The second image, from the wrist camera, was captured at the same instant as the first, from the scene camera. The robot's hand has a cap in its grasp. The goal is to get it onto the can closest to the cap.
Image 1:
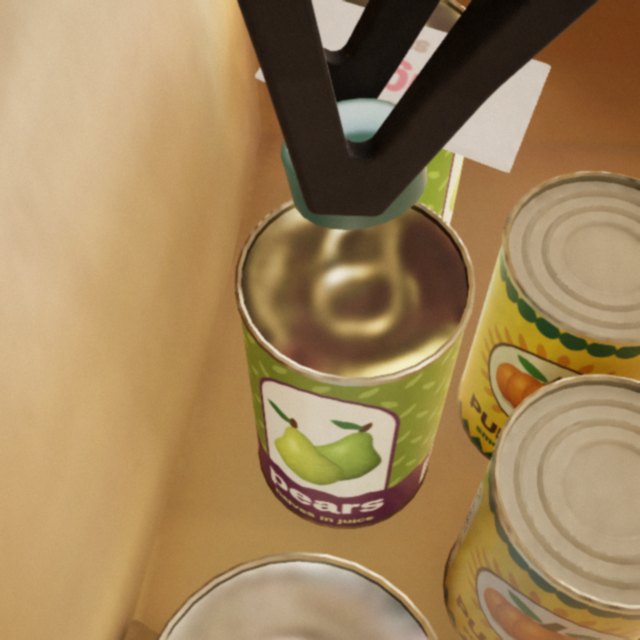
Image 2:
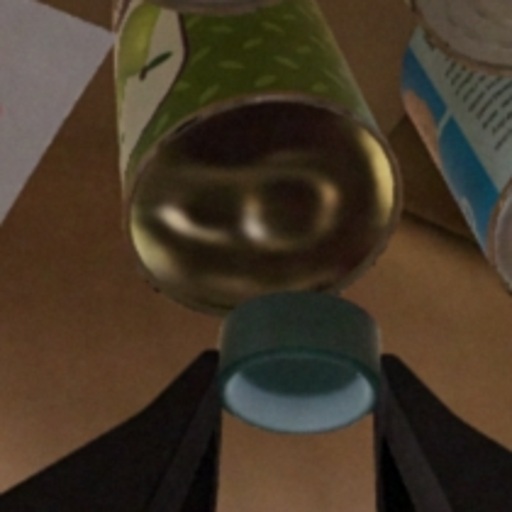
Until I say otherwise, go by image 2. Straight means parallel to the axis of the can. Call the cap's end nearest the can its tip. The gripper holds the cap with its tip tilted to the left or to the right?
The tip is tilted to the right.
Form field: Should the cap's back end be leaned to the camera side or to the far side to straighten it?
The back end should be leaned 7° to the camera side.
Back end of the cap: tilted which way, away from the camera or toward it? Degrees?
Away from the camera, 7°
